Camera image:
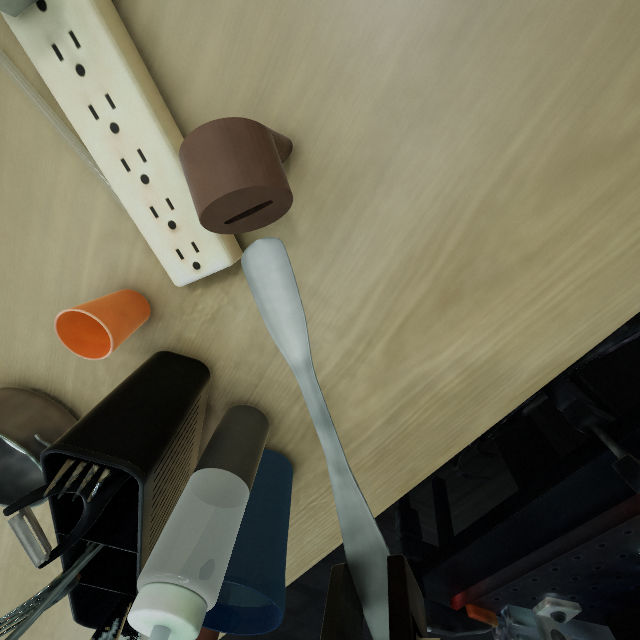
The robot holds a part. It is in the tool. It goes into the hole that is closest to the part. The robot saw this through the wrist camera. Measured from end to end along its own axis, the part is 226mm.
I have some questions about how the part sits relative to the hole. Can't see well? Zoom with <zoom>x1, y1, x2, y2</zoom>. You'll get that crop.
<zoom>100, 160, 350, 410</zoom>
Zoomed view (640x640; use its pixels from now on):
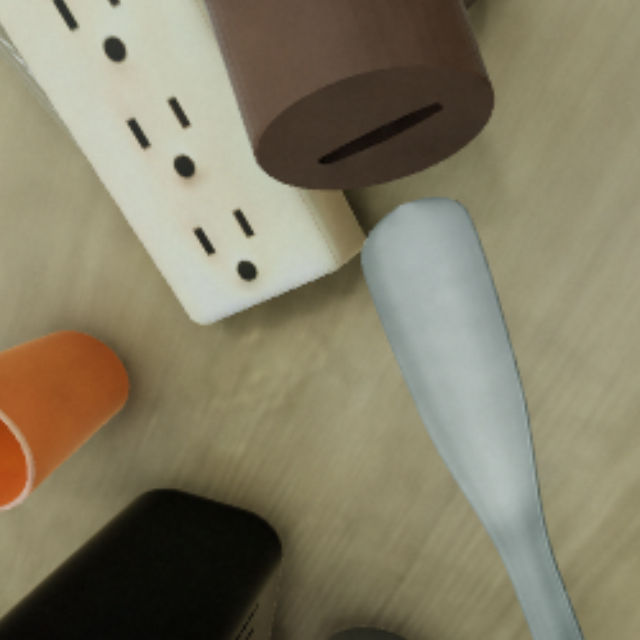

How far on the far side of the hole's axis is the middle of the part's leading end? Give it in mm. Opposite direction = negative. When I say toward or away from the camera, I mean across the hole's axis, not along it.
-4.1

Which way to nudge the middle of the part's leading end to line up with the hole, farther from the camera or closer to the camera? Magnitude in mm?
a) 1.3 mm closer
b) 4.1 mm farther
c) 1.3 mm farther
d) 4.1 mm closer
b

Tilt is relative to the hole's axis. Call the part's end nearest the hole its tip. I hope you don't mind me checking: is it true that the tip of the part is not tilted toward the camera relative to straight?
Yes

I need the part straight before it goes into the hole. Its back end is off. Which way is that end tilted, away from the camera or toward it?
Toward the camera.
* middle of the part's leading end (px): (403, 205)
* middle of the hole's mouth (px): (379, 135)
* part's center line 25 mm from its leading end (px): (449, 336)
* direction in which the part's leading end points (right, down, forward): [-0.34, -0.94, 0.08]
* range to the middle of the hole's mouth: 15.5 cm

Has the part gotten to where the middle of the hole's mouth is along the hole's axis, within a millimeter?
no
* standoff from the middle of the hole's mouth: 15.4 mm
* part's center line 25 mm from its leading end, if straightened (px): (447, 337)
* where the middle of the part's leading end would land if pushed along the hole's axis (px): (376, 125)
